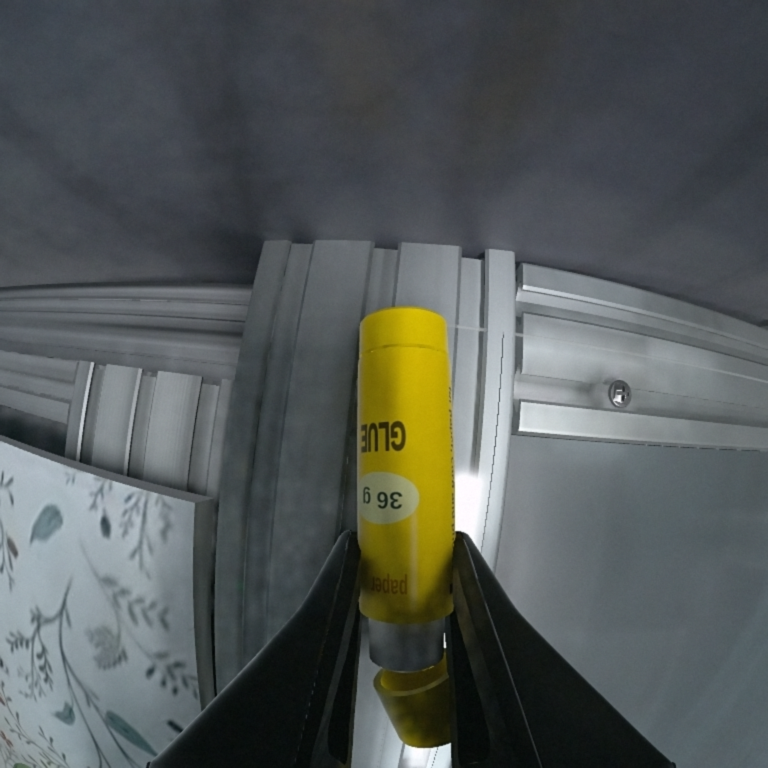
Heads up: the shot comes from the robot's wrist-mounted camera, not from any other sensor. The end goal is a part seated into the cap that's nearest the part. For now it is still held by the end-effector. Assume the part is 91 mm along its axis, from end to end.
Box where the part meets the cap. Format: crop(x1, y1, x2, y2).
crop(190, 378, 580, 768)
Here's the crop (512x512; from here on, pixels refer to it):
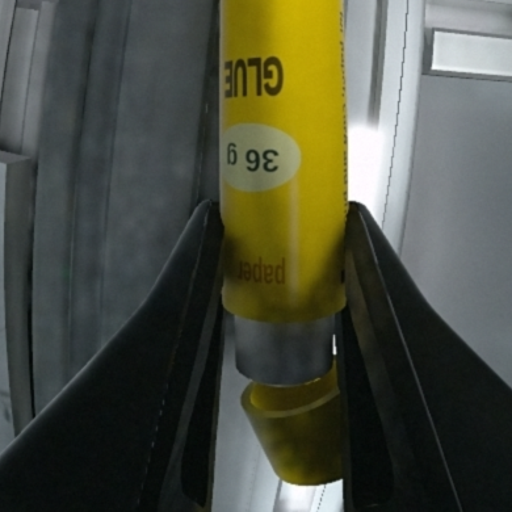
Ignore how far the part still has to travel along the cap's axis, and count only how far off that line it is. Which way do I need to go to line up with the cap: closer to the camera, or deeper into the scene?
Deeper into the scene.
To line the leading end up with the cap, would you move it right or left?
right
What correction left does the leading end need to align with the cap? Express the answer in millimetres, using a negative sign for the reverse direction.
-1
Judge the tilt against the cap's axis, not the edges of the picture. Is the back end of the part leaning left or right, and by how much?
Right, 19.1°
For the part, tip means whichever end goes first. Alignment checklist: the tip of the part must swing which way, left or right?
right
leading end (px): (284, 367)
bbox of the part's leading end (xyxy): [235, 348, 333, 389]
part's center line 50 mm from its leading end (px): (283, 130)
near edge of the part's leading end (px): (292, 389)
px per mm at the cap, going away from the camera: 2.1
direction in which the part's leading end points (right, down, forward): [0.01, 0.97, -0.24]
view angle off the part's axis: 62.7 degrees
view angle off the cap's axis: 60.7 degrees
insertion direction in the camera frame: [0.34, 0.92, -0.22]
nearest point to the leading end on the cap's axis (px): (284, 355)
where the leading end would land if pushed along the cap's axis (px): (296, 395)
